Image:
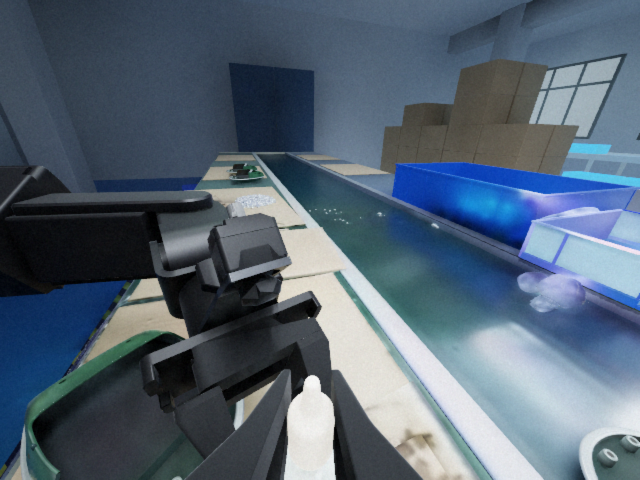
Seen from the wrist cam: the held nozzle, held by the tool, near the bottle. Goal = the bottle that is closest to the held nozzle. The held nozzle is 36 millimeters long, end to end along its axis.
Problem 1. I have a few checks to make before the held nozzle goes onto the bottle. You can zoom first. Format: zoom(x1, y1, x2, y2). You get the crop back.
zoom(230, 300, 410, 480)
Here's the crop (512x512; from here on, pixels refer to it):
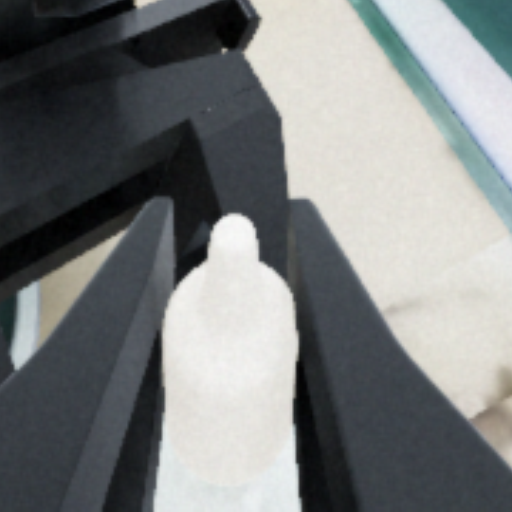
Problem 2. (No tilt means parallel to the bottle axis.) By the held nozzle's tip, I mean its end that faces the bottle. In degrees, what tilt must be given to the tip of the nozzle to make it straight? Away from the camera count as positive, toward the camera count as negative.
-1.7°
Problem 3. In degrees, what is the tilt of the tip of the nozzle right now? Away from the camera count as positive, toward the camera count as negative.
+1.7°
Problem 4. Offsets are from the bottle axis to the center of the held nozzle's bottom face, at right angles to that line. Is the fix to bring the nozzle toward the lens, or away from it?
Away from the lens, 1.7 mm.
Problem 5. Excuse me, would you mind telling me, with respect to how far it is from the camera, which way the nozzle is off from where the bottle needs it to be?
Too near the camera
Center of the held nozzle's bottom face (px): (229, 401)
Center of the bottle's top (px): (216, 449)
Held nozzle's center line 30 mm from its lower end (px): (226, 260)
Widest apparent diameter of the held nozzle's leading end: 156 px
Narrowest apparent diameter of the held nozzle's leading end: 130 px
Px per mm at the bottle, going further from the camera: 8.7
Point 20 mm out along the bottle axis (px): (215, 367)
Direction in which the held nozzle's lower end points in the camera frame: [0.00, 0.90, 0.44]
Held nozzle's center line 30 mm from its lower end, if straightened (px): (230, 252)
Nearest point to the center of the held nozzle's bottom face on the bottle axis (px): (215, 387)
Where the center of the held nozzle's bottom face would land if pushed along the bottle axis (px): (229, 463)
